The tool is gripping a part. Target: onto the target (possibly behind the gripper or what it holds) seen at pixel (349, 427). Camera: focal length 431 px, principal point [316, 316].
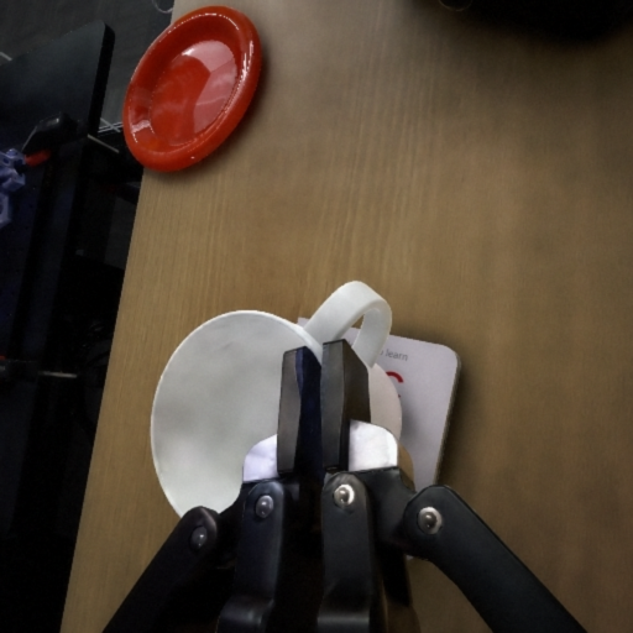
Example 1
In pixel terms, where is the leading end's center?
[338, 415]
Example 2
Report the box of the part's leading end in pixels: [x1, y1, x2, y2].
[283, 351, 401, 483]
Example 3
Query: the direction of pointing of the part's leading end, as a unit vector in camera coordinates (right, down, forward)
[0.43, 0.17, 0.89]
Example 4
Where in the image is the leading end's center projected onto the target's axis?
[340, 428]
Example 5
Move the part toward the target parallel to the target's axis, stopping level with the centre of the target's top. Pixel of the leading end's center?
[348, 414]
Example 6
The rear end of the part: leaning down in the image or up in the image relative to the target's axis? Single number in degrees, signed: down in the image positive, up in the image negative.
1
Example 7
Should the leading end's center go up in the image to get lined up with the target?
no
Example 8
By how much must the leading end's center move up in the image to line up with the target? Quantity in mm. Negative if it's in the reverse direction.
-6.2
